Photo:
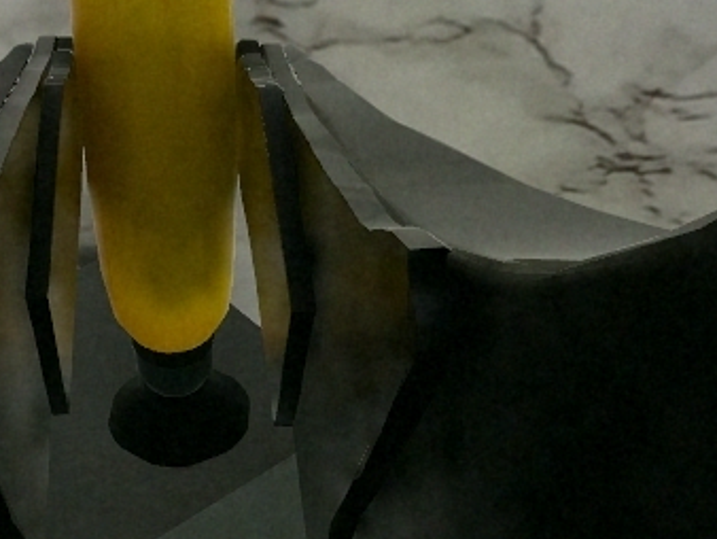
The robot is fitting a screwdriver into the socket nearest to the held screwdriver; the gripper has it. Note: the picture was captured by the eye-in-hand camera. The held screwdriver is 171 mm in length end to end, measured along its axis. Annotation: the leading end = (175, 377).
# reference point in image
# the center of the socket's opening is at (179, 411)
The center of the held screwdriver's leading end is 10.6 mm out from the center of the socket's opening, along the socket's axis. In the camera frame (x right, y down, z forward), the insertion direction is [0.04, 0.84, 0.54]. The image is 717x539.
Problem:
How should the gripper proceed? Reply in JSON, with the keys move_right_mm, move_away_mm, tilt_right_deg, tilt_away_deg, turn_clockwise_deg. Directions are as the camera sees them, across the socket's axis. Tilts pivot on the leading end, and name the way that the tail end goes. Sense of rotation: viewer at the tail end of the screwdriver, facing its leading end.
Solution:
{"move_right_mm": 0.2, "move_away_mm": 3.2, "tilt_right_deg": -1, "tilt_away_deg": 5, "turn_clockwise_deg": 0}
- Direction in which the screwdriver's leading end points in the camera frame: [0.03, 0.79, 0.61]
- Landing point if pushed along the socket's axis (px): (179, 426)
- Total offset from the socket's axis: 3.2 mm
